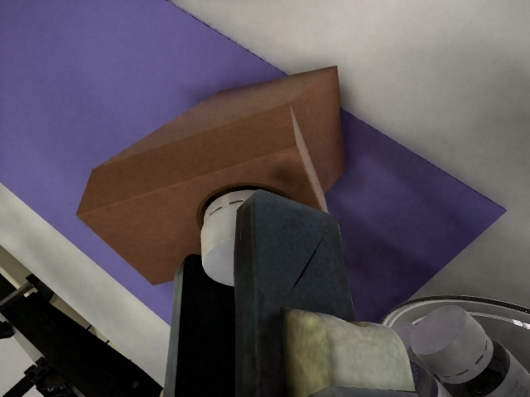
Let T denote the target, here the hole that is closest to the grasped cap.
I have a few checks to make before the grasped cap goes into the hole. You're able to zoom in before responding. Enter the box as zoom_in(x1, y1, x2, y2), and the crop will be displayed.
zoom_in(130, 120, 330, 320)
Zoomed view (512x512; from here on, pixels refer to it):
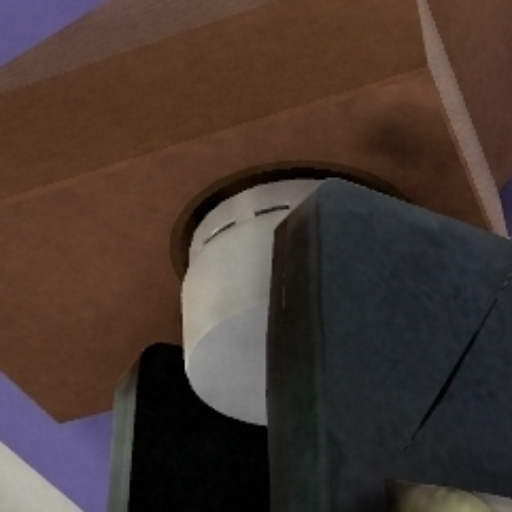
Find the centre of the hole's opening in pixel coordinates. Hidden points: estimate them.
(299, 252)
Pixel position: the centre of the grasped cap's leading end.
(297, 250)
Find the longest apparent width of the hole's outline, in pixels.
239 px
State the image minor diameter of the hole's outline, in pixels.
156 px
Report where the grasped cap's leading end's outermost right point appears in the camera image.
(403, 244)
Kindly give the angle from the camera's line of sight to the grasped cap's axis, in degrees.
51°
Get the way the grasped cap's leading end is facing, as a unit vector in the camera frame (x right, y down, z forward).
[-0.09, -0.74, 0.66]
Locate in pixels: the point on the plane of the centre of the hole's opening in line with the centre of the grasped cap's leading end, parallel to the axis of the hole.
(297, 241)
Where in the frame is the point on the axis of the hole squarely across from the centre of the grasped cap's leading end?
(300, 261)
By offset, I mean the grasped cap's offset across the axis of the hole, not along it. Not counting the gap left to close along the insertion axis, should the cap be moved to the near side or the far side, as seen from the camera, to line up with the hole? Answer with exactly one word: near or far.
far
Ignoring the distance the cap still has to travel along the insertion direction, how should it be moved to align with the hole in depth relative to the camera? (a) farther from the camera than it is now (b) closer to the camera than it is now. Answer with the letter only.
a
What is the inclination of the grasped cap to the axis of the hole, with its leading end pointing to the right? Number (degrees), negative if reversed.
-2
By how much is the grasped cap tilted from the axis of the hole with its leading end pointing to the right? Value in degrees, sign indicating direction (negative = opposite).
-2
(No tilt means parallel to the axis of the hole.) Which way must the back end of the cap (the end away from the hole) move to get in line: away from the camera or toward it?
Toward it
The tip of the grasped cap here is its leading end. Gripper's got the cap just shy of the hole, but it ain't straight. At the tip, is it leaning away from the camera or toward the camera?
Toward
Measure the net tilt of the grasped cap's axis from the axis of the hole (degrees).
3°
